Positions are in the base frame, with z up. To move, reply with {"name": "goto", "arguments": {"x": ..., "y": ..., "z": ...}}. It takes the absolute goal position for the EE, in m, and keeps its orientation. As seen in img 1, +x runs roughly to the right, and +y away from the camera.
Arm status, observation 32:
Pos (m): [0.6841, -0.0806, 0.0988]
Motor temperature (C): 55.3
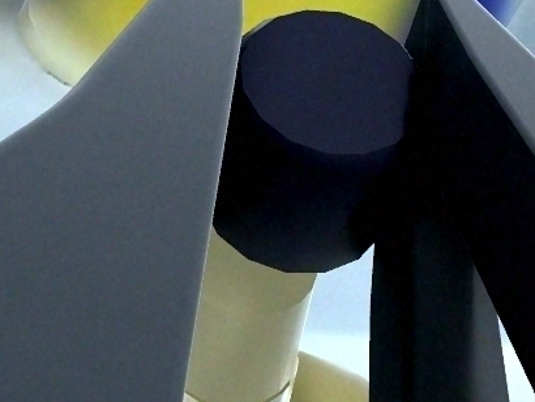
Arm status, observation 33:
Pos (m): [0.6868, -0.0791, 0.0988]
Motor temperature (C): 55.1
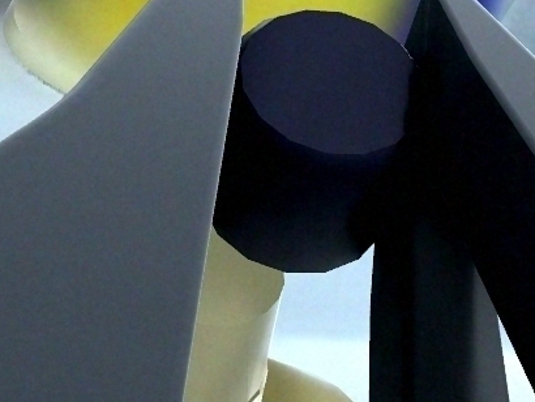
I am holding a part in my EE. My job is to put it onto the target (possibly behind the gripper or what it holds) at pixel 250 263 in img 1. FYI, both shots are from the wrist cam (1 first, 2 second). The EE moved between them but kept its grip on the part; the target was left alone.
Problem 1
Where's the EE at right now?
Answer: [0.6868, -0.0791, 0.0988]
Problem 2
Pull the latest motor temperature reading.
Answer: 55.1 C
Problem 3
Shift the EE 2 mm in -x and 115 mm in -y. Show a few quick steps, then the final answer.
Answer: Now at [0.6868, -0.0791, 0.0988]
Move by [-0.0020, -0.1150, 0.0000]
x: 0.6868 - 0.0020 = 0.6848
y: -0.0791 - 0.1150 = -0.1941
z: 0.0988 + 0.0000 = 0.0988
Final answer: {"name": "goto", "arguments": {"x": 0.6848, "y": -0.1941, "z": 0.0988}}
